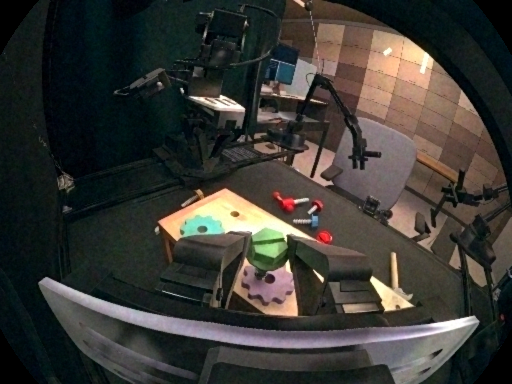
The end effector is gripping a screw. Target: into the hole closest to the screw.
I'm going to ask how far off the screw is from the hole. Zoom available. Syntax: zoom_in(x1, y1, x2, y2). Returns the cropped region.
zoom_in(220, 210, 320, 310)
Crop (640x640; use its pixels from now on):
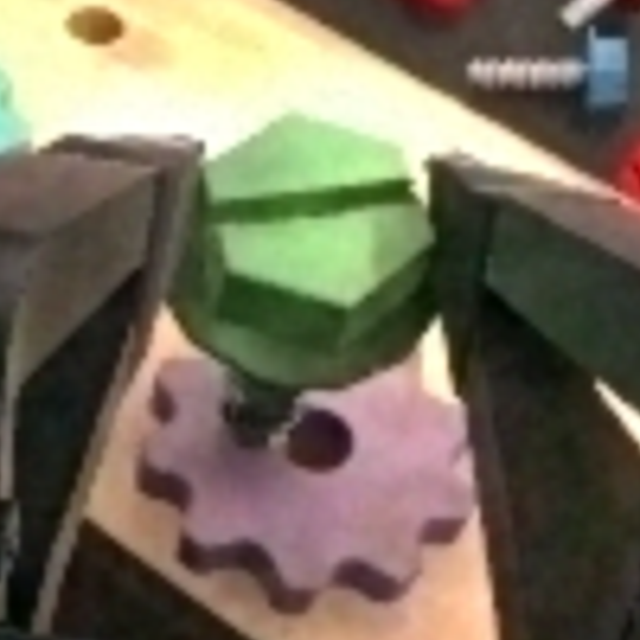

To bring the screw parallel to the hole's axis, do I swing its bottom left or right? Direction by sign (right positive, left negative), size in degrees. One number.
-0.3

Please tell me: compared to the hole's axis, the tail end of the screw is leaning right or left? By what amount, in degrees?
0.3° left

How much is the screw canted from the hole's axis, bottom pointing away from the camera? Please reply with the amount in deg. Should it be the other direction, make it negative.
9.7

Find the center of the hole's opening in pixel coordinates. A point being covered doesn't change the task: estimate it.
(315, 438)

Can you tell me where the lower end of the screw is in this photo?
(253, 418)

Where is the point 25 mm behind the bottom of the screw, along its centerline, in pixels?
(275, 341)

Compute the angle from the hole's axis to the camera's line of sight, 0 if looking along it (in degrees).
35.3

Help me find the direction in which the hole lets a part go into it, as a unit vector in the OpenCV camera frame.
[-0.16, 0.84, 0.52]

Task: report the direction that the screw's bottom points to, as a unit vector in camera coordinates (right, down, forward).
[-0.10, 0.75, 0.66]

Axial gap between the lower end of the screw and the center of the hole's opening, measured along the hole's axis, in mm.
4 mm

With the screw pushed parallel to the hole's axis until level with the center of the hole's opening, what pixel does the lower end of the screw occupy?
(249, 431)
